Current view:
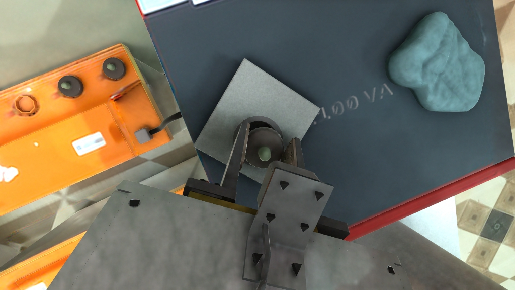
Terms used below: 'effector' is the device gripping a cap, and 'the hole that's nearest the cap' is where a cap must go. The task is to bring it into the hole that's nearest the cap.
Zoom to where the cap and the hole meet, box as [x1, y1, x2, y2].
[220, 80, 320, 180]
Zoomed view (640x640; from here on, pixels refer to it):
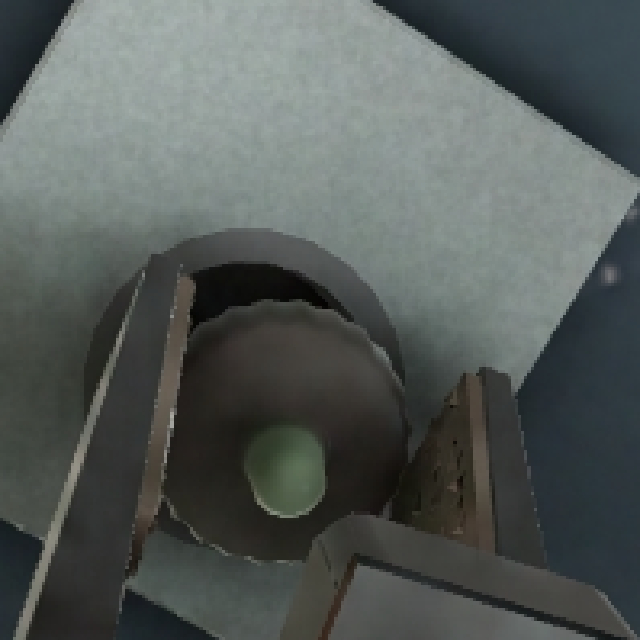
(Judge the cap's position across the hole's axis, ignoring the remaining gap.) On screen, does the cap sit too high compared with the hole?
No
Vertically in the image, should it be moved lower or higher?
Higher
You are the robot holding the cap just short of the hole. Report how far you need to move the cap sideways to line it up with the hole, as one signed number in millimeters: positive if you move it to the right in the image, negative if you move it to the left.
-3.4 mm
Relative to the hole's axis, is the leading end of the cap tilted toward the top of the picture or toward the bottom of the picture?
Up
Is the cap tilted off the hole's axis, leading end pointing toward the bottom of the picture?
No
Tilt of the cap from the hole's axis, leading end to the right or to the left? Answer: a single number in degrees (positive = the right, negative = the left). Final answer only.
5
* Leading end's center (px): (275, 422)
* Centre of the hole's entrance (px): (246, 392)
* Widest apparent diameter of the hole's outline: 263 px
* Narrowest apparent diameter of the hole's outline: 256 px
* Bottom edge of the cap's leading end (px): (273, 541)
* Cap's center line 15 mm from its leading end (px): (284, 462)
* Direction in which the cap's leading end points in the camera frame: [-0.05, -0.34, 0.94]
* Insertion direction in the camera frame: [-0.14, -0.15, 0.98]
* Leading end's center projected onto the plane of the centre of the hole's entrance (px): (270, 417)
